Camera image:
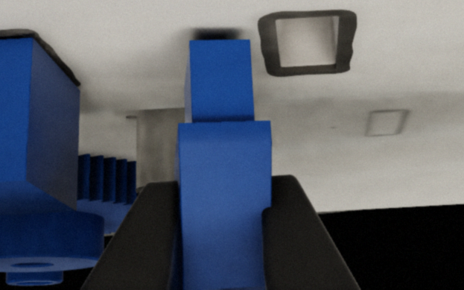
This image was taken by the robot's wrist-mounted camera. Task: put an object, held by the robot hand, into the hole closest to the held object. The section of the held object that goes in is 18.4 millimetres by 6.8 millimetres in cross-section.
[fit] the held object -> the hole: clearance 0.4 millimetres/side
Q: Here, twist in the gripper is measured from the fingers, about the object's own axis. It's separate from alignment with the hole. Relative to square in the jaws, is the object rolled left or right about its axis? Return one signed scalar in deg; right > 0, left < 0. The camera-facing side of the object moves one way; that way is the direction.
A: 9

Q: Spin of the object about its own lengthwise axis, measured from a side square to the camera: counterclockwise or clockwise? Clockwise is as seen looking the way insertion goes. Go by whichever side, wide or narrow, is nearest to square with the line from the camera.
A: clockwise

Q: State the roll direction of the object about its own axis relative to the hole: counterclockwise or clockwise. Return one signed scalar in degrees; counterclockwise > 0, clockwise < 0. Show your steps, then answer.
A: Across its leading end, its midline runs from (186, 66) to (242, 65)
Matched to the hole, that would run from (186, 67) to (242, 63)
So it's rolled about 10° clockwise
Final answer: -10

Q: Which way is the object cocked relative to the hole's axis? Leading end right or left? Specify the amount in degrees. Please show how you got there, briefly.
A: Leading end at (214, 65)
20 mm back along its center line: (221, 232)
If it were straight, that would be at (218, 232)
The difference has a component of 3.1 px right
At about 8.82 px/mm, that's 3.1 / 8.82 = 0.4 mm
Its tail end leans asin(0.4 / 20) = 1° that way, so its leading end points left
Final answer: 1 degree left

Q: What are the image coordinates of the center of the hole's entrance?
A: (308, 46)

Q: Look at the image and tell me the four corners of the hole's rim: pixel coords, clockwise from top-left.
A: (274, 19), (341, 15), (336, 69), (280, 72)

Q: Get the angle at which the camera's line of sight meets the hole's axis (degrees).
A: 70

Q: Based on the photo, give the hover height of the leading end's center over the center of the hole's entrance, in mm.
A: 2.1

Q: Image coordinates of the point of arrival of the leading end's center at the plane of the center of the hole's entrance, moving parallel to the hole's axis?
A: (214, 49)
